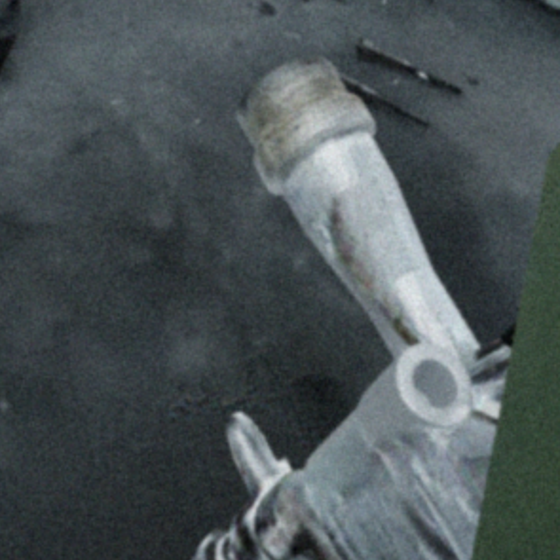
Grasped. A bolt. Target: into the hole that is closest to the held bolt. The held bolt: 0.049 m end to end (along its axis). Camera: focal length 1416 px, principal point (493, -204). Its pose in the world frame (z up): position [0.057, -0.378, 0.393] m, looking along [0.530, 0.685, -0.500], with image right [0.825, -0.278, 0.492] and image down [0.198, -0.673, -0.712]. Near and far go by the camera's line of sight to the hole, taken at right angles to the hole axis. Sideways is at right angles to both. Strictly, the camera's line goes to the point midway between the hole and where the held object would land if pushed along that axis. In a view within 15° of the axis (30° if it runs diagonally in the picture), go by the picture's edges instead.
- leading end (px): (517, 346)
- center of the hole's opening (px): (435, 382)
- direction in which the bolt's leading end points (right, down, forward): [-0.50, 0.72, 0.47]
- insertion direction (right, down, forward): [-0.49, 0.71, 0.50]
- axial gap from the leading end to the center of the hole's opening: 12.3 mm
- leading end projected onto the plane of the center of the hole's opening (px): (470, 393)

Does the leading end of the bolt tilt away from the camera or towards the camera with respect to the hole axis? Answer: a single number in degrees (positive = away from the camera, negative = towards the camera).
-1.7

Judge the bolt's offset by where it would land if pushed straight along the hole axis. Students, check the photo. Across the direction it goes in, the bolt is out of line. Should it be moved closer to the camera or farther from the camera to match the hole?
Closer

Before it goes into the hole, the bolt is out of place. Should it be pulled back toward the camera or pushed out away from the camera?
Pulled back

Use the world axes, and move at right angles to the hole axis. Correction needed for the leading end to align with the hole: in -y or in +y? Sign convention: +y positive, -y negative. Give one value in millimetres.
1.7

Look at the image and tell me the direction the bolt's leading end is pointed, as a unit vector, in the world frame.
[-0.02, -0.02, -1.00]

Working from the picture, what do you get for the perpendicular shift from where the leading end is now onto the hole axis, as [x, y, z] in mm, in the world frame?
[-5.1, 1.7, 0.0]

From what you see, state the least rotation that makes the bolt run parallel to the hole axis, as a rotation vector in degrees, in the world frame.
[1, -1, 0]
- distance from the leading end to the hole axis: 5.3 mm
